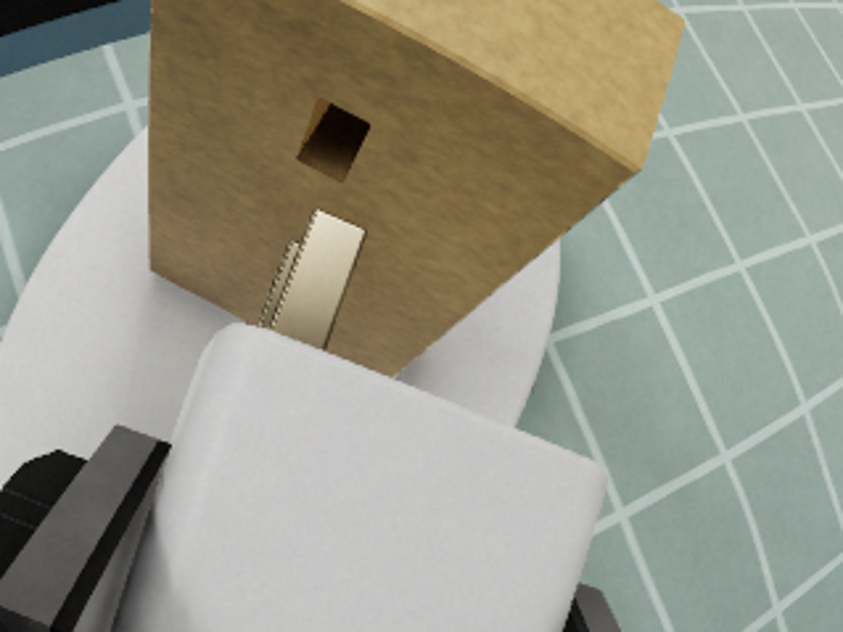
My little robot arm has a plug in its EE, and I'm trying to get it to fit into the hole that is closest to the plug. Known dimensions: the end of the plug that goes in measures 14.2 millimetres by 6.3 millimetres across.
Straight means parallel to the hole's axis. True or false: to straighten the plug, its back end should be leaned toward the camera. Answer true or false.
true
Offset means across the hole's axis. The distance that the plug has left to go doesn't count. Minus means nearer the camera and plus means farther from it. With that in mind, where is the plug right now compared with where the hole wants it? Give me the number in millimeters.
-2.6 mm
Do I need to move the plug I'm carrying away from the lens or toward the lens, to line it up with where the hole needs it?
I need to move it away from the lens.
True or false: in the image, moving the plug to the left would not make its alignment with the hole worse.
True
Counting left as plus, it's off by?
-5.0 mm
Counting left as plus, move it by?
5.0 mm
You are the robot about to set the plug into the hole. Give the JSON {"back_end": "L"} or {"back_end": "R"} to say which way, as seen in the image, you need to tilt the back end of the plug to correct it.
{"back_end": "L"}
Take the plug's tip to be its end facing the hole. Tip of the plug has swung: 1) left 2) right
1
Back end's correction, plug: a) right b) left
b
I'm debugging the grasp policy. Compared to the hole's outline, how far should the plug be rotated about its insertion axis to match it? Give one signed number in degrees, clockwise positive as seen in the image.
-5.6°
